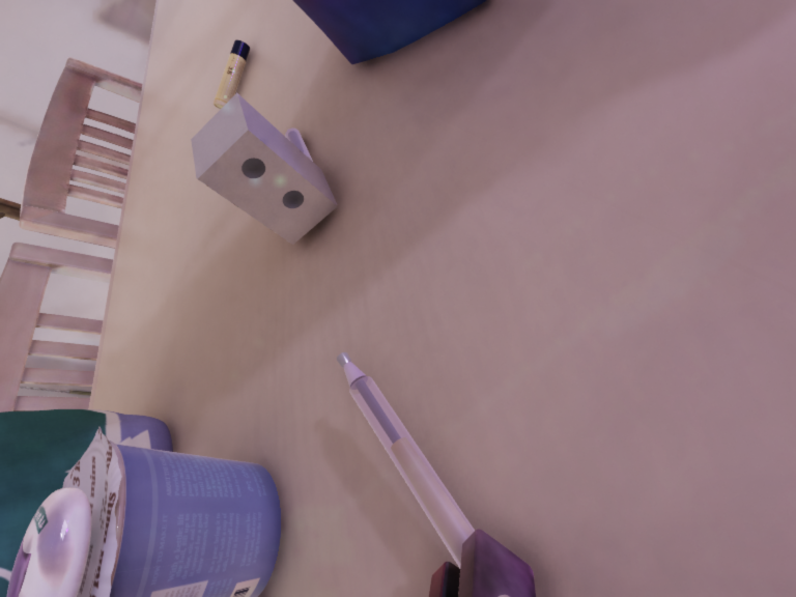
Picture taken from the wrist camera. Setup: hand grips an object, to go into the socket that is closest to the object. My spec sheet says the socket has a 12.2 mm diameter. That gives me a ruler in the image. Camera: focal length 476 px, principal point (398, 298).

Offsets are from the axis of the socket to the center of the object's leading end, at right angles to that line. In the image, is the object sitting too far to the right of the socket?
No
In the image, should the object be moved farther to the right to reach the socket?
Yes
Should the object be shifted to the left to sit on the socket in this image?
No
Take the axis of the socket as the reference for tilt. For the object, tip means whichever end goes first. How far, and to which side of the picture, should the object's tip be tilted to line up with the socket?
12° to the right
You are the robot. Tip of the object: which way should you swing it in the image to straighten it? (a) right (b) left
a
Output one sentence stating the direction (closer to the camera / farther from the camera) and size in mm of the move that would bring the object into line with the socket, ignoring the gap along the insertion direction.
Move it 4 mm farther from the camera.
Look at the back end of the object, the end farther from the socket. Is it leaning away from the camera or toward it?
Away
